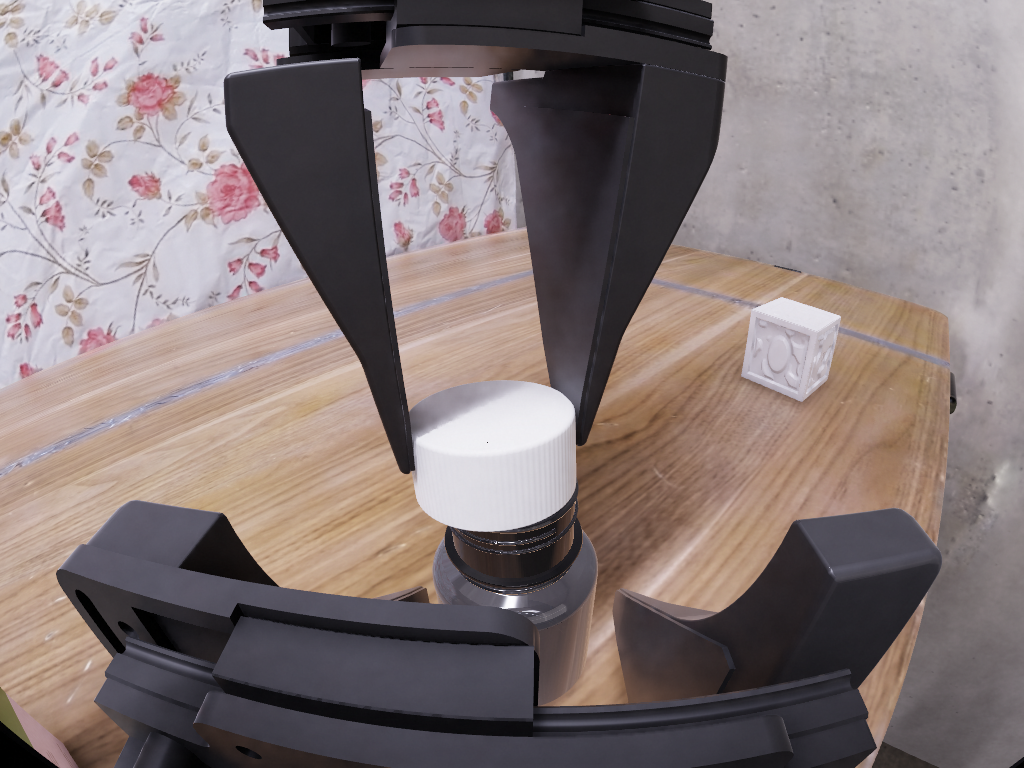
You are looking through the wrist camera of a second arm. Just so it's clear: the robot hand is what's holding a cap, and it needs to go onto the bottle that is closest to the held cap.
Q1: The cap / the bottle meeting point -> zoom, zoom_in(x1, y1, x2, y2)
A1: zoom_in(330, 390, 600, 660)
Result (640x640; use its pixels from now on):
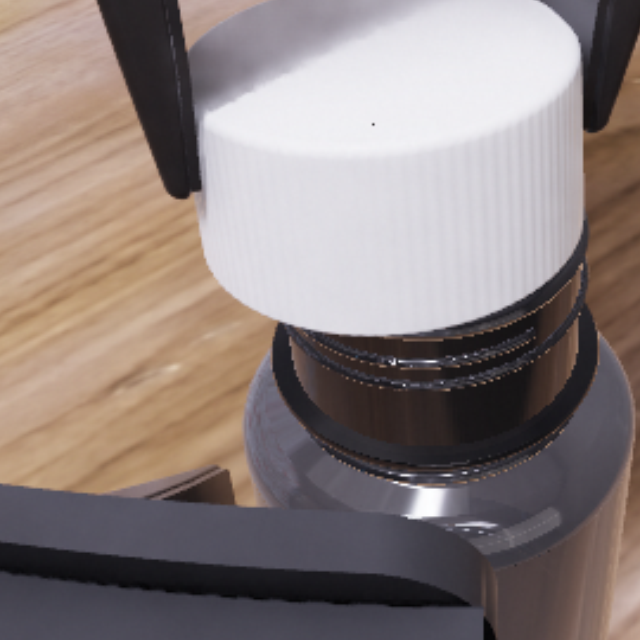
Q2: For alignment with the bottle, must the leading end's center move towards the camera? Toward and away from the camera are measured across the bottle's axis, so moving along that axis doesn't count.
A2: no
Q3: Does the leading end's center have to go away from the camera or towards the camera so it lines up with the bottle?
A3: away
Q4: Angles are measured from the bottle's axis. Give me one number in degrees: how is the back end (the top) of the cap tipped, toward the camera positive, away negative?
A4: -6°
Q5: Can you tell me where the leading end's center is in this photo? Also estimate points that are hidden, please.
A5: [392, 219]
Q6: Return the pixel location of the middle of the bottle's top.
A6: [428, 218]
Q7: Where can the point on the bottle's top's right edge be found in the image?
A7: [588, 207]
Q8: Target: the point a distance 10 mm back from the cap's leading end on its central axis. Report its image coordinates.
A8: [384, 130]
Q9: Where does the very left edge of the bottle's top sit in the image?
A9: [267, 226]
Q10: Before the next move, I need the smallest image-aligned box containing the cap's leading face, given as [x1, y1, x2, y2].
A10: [203, 129, 583, 337]
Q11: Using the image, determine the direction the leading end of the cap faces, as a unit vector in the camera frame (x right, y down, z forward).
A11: [0.06, 0.93, 0.36]
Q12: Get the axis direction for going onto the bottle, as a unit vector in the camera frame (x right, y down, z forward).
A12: [0.04, 0.89, 0.45]
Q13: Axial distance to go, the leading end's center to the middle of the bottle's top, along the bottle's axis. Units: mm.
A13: 4.0 mm
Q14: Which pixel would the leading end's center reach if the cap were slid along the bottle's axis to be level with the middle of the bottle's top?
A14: [394, 251]
